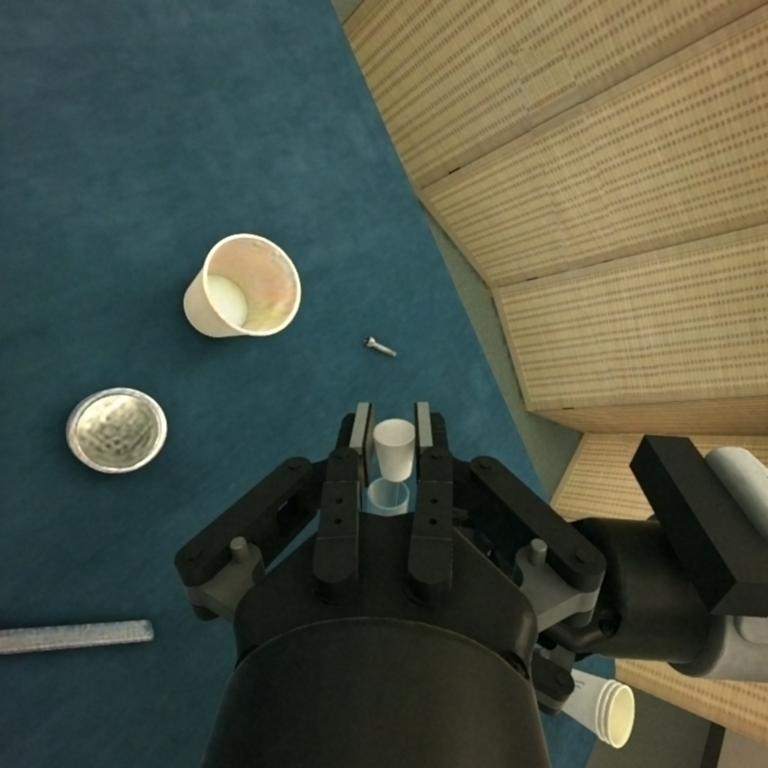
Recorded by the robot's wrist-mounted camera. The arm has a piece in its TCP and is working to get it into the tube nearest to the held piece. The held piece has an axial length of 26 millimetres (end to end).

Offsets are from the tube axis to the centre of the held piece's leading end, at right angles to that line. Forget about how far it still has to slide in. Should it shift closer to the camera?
Yes

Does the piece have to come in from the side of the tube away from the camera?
Yes

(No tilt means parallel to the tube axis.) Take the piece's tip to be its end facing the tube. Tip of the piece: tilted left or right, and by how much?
Right by 5°

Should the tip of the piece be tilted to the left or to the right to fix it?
The tip should be tilted to the left.

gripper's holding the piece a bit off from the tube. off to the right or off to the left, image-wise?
to the right

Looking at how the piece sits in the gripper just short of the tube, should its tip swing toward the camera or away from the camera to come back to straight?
Its tip should swing 2° away from the camera.

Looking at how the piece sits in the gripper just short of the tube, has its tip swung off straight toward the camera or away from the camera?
Its tip has swung 2° toward the camera.

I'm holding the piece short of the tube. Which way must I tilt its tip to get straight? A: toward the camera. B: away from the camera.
B
